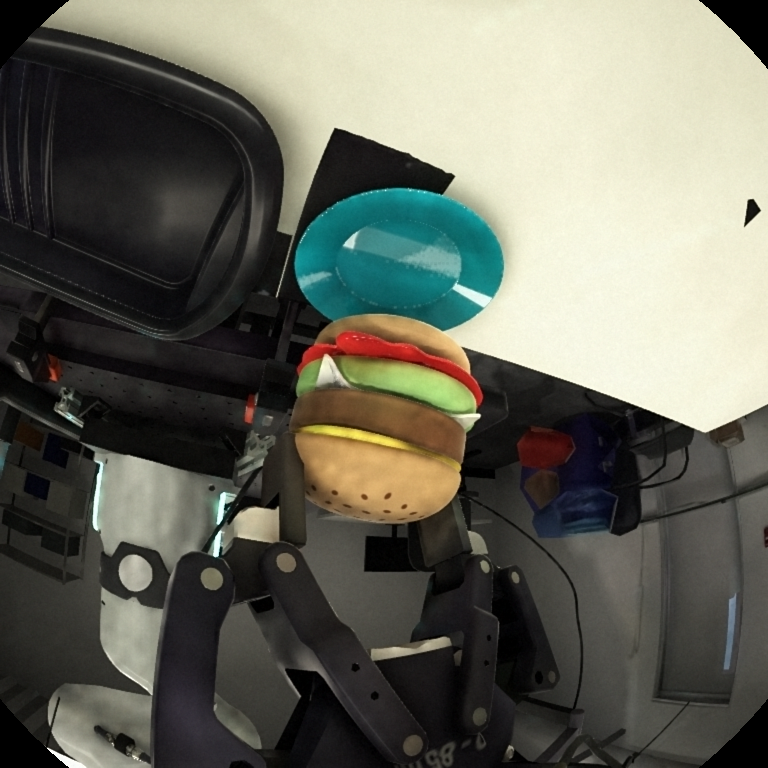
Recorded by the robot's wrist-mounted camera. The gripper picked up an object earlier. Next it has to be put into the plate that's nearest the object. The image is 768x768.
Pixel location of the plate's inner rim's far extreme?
[398, 334]
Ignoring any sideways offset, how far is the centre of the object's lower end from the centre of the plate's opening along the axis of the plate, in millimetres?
39 mm
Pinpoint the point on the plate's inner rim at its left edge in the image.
[302, 278]
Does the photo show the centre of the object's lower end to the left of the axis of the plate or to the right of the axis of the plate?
Left
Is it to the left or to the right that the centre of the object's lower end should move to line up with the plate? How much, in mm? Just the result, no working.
Right, 2 mm
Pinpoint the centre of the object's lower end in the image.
[394, 350]
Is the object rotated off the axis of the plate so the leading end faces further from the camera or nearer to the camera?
Nearer
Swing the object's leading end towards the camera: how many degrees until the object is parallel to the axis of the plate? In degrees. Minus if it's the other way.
-5.1
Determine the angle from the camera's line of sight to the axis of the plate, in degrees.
46.0 degrees
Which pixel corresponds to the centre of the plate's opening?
[400, 278]
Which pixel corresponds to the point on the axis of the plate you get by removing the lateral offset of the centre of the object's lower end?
[398, 346]
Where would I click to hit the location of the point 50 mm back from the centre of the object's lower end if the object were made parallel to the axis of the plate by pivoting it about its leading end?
[389, 469]
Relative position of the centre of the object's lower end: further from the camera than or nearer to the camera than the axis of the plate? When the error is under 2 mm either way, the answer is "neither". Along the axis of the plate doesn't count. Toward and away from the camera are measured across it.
Further
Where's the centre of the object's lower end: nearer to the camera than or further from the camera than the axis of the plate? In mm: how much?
Further, 4 mm
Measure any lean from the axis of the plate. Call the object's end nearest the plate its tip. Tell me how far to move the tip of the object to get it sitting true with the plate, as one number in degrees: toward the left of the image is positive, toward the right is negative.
8.7°
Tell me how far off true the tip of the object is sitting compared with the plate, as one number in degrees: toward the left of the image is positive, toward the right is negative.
-8.7°
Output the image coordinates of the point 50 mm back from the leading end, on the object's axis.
[369, 469]
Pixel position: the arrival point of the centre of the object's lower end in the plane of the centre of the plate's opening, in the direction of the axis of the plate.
[396, 283]
